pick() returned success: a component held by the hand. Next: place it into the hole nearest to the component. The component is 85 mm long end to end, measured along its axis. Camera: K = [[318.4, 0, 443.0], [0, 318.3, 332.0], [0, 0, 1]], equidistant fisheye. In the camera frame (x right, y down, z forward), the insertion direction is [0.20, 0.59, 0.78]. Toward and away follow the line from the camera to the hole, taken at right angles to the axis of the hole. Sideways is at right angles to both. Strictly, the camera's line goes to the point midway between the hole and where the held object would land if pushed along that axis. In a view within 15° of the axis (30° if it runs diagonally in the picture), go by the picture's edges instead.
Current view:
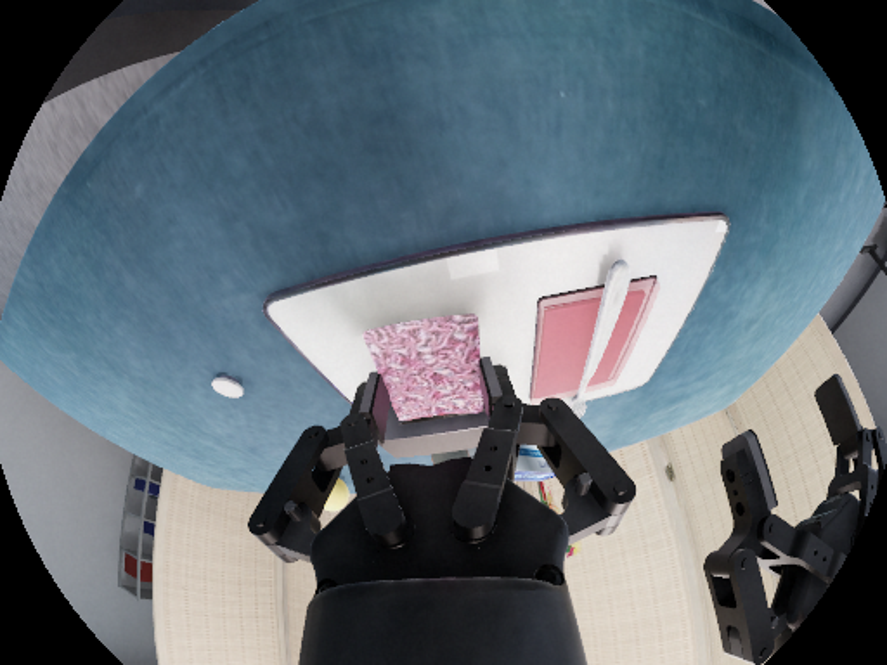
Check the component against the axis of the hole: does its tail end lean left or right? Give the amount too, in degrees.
8° right
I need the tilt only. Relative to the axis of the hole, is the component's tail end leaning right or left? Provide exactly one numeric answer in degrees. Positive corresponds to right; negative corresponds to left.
+8
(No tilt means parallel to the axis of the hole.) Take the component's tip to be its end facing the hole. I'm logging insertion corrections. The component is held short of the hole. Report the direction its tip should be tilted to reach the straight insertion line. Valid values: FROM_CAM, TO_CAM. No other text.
FROM_CAM
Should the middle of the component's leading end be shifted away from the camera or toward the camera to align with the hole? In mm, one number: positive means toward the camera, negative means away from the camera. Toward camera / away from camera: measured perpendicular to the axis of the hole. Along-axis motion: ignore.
-5.0
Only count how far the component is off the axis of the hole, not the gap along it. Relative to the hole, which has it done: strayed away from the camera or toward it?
toward
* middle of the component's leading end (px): [440, 416]
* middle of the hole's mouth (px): [441, 415]
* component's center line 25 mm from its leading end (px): [435, 395]
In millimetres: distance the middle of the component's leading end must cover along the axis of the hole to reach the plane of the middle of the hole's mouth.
Hard to tell at this size: probably 0 to 15 mm. A closer look would help.
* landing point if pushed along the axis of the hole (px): [443, 421]
